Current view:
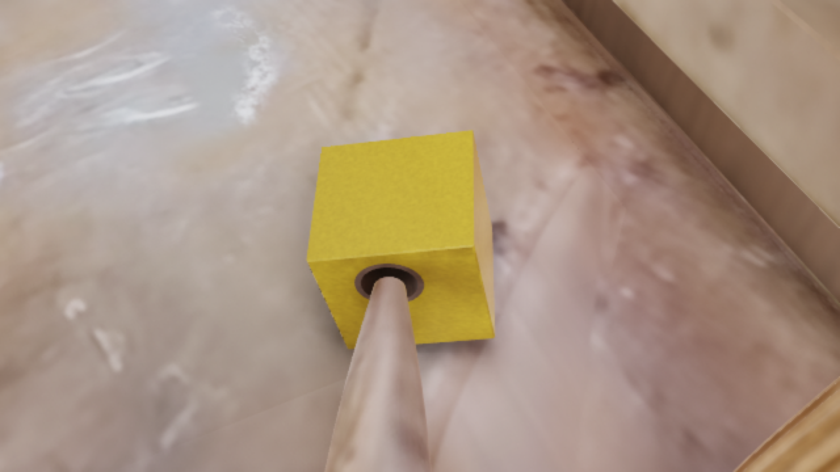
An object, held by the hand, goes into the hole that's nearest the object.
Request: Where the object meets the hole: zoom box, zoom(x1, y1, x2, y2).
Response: zoom(300, 100, 670, 470)
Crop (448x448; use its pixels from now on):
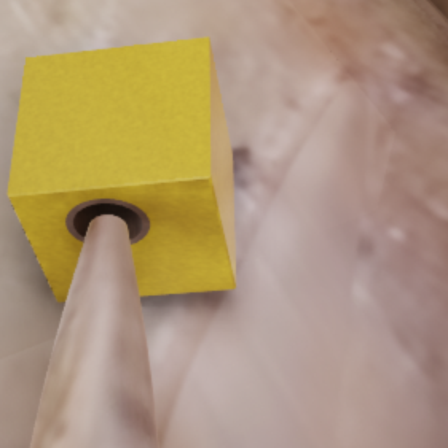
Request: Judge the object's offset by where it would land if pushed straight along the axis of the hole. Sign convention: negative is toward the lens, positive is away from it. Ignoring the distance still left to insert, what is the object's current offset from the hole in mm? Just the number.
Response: -9.7
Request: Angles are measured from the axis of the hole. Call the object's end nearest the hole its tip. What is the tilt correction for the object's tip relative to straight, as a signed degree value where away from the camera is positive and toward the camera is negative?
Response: -9°
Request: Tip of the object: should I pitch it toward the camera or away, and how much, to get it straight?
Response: Toward, 9°
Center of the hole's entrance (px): x=107, y=224
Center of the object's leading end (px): x=108, y=221
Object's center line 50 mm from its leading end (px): x=96, y=412
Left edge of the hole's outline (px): x=73, y=222
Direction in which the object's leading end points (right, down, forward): [0.02, -0.68, 0.74]
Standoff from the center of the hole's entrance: 6.4 mm
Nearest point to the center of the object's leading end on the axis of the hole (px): x=106, y=246
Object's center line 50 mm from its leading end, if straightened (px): x=95, y=432
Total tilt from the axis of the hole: 9 degrees
